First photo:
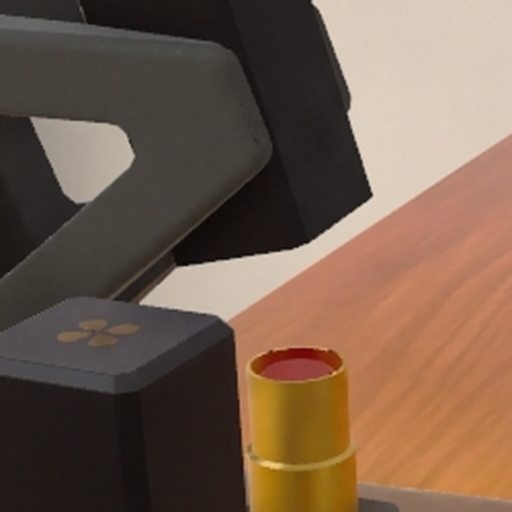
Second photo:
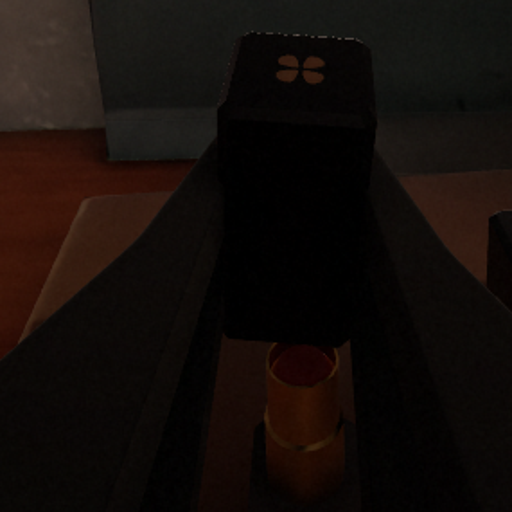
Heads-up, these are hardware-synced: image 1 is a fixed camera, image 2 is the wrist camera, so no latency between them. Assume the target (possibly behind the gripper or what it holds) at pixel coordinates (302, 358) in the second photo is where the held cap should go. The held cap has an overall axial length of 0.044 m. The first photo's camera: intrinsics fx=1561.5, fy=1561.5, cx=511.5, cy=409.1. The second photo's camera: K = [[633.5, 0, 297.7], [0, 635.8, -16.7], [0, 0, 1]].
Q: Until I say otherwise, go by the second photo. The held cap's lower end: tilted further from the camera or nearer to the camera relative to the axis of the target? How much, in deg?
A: 15° further

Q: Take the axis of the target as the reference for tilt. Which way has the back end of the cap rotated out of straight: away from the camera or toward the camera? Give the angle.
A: Toward the camera, 15°

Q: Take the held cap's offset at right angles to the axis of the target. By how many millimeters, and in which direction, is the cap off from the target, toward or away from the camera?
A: 3.1 mm toward the camera

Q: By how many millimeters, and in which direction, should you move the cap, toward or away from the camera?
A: 3.1 mm away from the camera
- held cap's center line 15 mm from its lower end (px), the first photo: (236, 117)
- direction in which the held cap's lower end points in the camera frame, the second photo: [-0.05, 0.89, 0.44]
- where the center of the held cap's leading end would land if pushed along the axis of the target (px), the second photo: (291, 372)
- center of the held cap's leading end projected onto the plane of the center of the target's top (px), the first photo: (282, 356)

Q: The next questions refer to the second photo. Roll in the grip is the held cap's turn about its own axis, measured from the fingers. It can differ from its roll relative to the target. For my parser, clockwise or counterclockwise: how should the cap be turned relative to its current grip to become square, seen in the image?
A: counterclockwise

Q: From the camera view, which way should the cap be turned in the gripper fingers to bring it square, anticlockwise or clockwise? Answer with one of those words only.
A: anticlockwise
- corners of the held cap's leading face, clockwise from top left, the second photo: (236, 232), (347, 240), (350, 348), (217, 337)
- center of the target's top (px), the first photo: (296, 364)
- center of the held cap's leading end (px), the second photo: (288, 285)
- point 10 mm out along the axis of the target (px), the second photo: (300, 309)

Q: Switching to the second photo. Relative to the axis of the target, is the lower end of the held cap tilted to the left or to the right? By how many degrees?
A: 4° left
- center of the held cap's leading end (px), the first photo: (275, 230)

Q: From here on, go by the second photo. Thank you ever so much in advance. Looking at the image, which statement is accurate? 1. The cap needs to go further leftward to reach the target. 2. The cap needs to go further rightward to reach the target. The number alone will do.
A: 2
